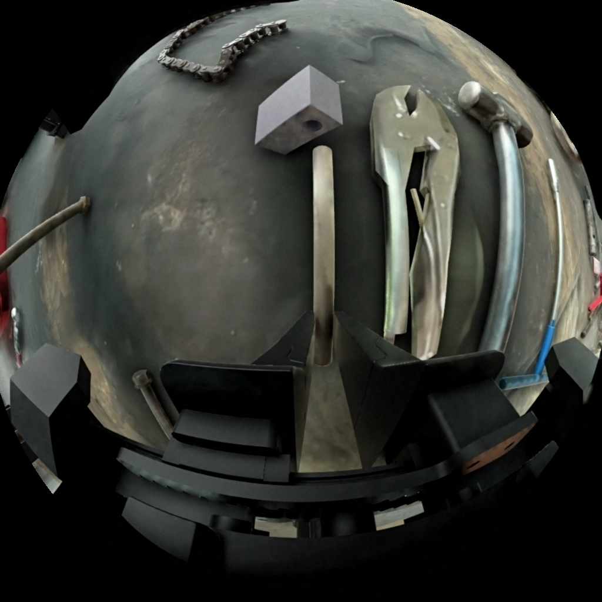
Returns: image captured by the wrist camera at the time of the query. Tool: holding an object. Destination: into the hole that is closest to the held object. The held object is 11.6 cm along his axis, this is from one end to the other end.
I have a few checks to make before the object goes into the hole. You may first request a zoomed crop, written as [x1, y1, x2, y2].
[250, 80, 390, 220]
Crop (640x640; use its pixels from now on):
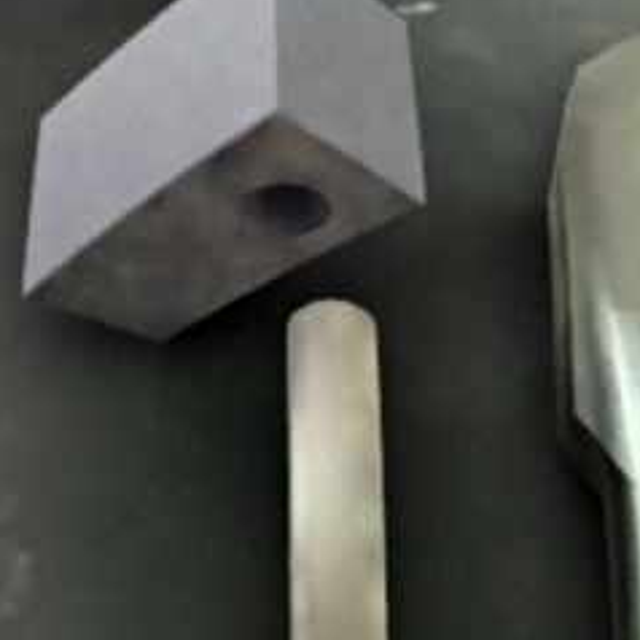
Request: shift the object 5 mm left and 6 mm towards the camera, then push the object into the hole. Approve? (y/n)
Yes. It's already straight, so go ahead.
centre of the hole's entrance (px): (284, 210)
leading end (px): (330, 316)
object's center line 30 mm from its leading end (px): (337, 543)
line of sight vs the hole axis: 52 degrees
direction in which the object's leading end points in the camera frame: [0.00, -0.99, -0.15]
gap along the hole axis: 12 mm
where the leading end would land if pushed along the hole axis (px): (328, 237)
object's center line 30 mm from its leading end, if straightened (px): (336, 543)
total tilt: 0 degrees
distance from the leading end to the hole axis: 8 mm
